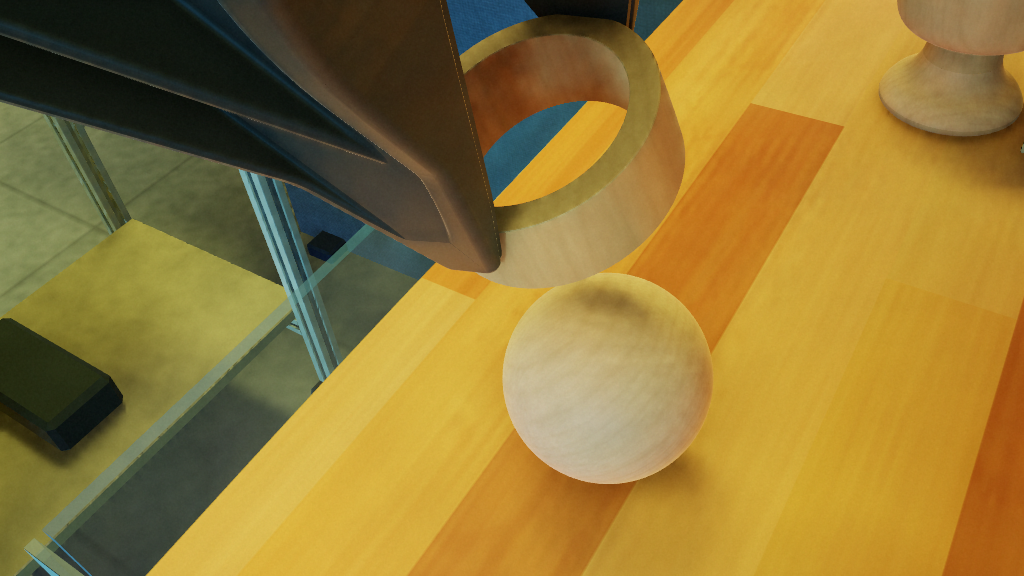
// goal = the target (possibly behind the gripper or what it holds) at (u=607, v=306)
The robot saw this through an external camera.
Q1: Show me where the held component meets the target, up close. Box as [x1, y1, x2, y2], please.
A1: [370, 0, 770, 400]
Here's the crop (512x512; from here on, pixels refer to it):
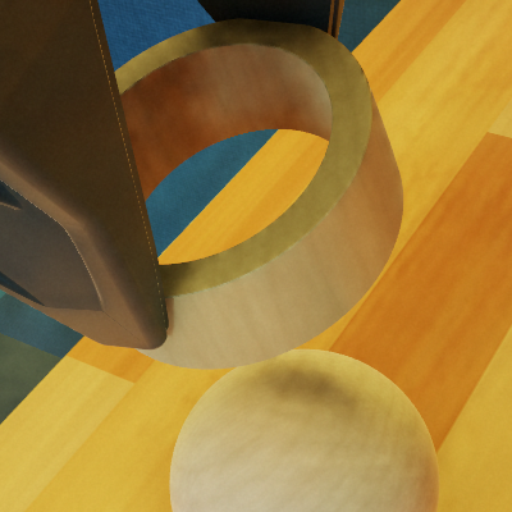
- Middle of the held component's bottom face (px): [241, 228]
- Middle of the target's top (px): [303, 391]
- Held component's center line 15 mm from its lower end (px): [197, 150]
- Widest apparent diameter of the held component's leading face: 329 px
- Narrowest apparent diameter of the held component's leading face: 241 px
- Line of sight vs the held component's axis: 43 degrees
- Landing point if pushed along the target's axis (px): [248, 372]

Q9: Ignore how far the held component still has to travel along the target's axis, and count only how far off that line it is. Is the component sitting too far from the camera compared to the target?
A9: Yes

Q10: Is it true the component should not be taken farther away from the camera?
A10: Yes

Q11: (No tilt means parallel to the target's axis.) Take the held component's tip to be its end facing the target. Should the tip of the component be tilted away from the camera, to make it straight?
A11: No

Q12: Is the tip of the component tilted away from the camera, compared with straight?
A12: Yes

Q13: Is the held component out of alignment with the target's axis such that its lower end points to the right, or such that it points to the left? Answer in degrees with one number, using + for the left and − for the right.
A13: -17
